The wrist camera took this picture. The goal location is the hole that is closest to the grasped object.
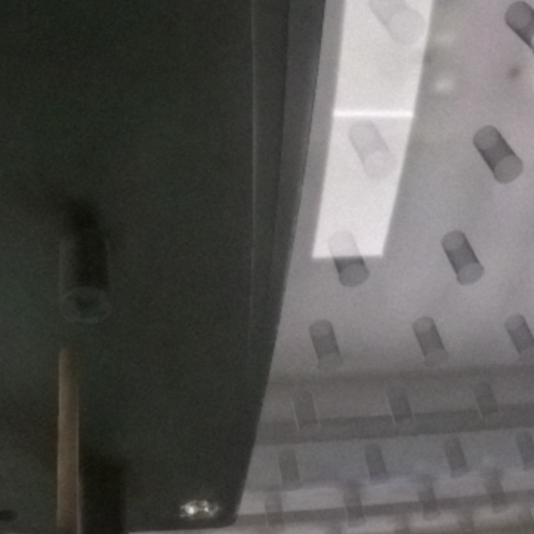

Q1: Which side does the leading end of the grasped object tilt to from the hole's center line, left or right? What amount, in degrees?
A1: right, 1°

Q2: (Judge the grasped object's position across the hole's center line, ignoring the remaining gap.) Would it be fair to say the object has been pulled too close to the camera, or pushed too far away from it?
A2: pulled

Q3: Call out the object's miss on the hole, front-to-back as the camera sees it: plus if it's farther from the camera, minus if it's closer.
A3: -4.0 mm

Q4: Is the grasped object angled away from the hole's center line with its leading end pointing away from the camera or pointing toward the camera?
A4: toward
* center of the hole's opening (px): (85, 307)
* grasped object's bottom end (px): (69, 351)
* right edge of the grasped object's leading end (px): (78, 351)
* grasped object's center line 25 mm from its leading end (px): (67, 522)

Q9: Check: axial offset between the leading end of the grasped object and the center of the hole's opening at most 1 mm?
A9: no
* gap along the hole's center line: 12.1 mm
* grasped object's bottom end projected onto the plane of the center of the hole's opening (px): (68, 288)
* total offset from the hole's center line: 4.7 mm
